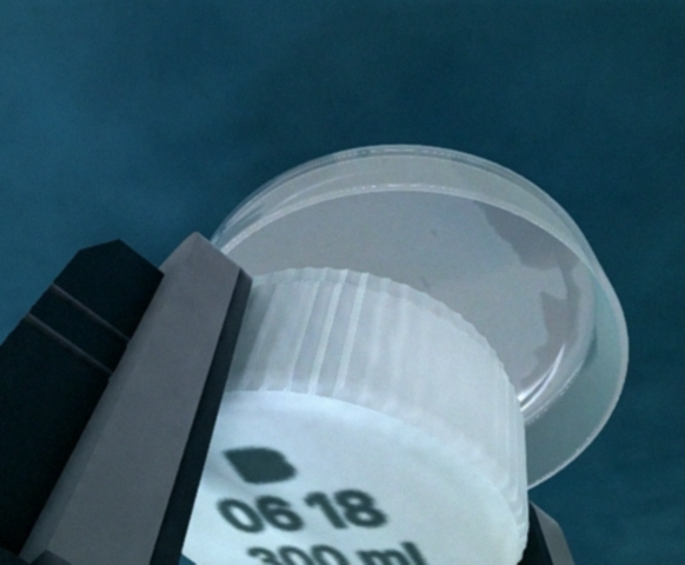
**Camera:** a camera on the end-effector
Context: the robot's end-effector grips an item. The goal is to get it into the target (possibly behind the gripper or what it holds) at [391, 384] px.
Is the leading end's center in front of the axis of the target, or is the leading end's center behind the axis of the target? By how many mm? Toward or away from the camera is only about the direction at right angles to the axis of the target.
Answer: in front, 7 mm
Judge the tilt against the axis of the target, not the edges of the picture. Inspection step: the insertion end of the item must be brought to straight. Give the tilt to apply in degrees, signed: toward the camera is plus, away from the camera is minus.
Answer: -4°
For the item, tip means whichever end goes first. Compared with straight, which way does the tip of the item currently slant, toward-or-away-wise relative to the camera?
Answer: Toward the camera
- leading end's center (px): (340, 395)
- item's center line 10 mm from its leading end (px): (324, 465)
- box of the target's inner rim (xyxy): [180, 190, 619, 516]
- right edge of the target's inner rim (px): (616, 387)
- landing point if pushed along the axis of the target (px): (342, 345)
